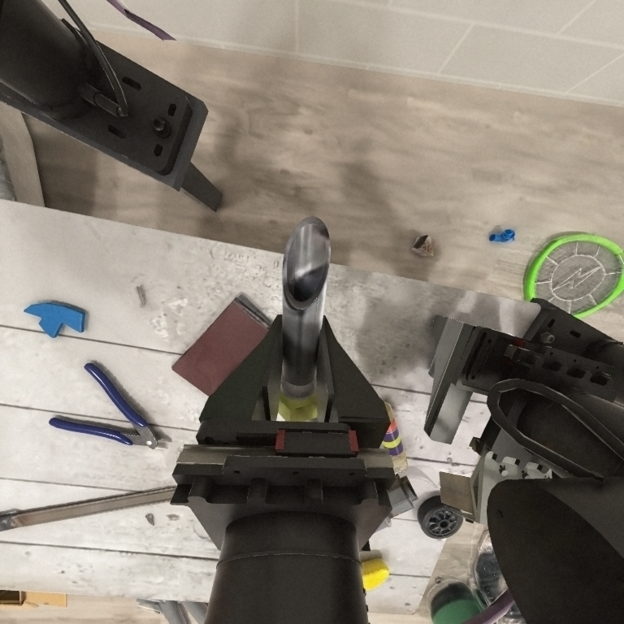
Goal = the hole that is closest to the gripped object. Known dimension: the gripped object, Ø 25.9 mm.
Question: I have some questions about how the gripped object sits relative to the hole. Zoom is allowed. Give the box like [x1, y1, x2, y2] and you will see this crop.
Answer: [200, 240, 390, 430]
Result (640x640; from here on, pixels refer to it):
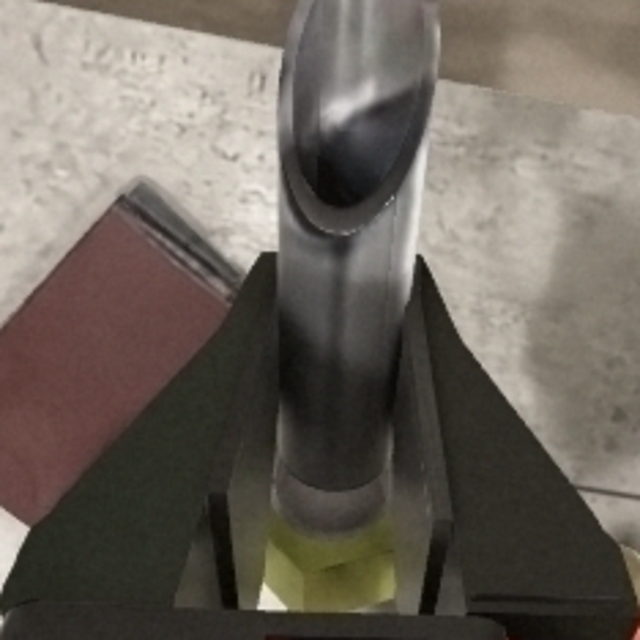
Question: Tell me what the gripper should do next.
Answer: Swing the gripped object's tail end 11° toward the viewer, pivoting on its leading end. Then slide it straight in.
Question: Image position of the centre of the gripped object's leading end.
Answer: (335, 445)
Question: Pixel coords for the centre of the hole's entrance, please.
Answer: (332, 478)
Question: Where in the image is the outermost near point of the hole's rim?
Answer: (327, 534)
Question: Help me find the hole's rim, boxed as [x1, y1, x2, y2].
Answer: [274, 427, 388, 534]
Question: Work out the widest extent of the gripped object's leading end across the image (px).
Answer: 113 px
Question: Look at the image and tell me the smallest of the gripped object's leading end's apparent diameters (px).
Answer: 88 px
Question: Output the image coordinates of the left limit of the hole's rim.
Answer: (274, 474)
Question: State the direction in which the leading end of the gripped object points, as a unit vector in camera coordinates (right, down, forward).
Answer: [-0.07, 0.83, 0.55]
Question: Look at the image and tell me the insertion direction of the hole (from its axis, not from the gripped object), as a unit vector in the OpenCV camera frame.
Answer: [-0.08, 0.71, 0.70]
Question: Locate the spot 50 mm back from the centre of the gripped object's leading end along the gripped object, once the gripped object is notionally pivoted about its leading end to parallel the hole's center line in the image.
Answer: (346, 304)
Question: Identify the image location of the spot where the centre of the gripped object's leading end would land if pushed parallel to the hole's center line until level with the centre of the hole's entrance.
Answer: (333, 478)
